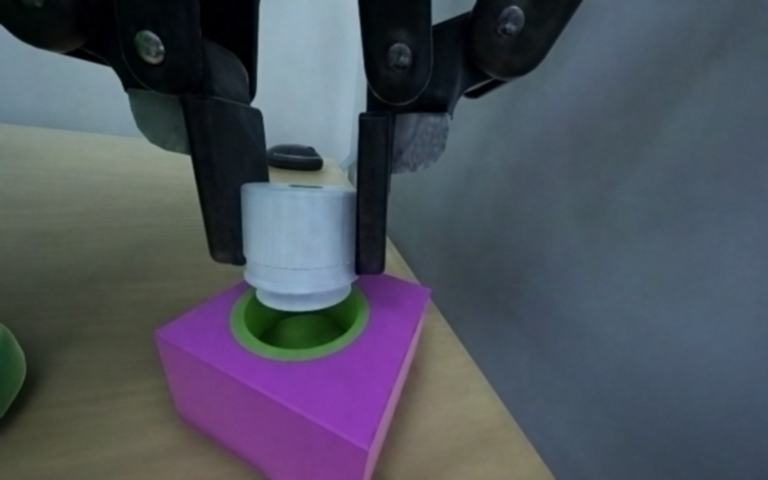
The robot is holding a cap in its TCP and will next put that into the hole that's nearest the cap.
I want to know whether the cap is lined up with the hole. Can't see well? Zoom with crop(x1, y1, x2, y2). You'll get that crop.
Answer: crop(190, 80, 490, 380)
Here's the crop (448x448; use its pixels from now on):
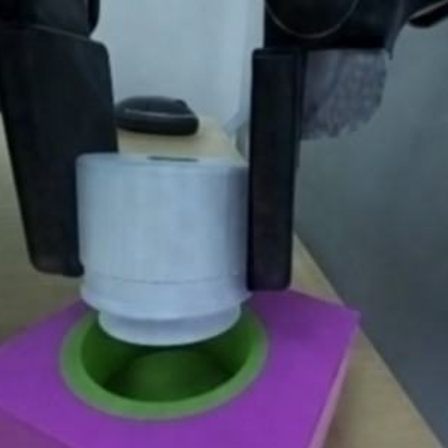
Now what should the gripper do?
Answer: Swing the cap's back end 11° to the near side, pivoting on its leading end. Move the cap 0.6 mm to the near side. Then push it straight in.
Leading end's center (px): [173, 311]
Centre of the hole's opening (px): [171, 337]
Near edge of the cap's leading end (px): [172, 346]
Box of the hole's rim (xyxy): [80, 292, 251, 402]
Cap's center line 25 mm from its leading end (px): [173, 180]
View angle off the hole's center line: 50°
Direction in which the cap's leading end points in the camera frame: [-0.07, 0.97, 0.24]
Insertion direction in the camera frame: [-0.14, 0.90, 0.41]
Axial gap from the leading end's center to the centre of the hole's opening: 5.7 mm
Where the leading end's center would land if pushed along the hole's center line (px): [172, 335]
